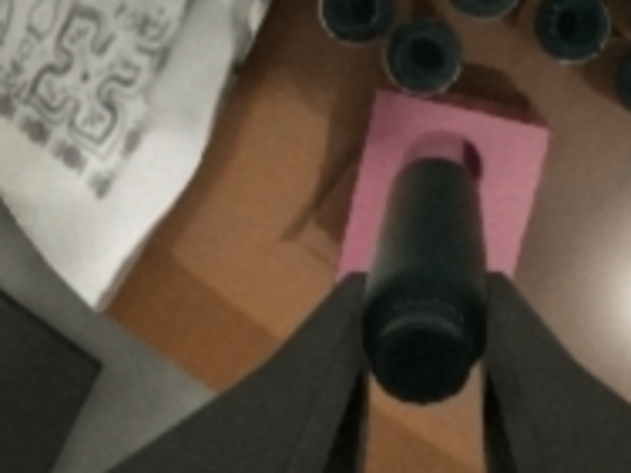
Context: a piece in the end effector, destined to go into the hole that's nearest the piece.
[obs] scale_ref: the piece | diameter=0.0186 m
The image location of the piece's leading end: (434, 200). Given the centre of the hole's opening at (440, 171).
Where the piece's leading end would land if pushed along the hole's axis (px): (441, 153)
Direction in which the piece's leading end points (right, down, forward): [0.05, -0.23, 0.97]
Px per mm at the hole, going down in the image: 3.6

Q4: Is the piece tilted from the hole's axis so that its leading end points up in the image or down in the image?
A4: Up

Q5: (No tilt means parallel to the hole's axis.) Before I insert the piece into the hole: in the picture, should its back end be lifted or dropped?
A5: Lifted
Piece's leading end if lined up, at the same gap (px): (432, 223)
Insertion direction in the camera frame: [0.06, -0.13, 0.99]

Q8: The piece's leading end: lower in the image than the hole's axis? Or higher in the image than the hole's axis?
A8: Higher

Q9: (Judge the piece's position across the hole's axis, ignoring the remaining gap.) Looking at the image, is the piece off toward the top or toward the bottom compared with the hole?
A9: It's off toward the top of the image.

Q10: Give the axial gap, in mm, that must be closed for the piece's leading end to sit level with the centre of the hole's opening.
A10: Can't tell exactly when looking along the axis: about 49 to 70 mm. A side view would settle it.
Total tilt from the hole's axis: 6°
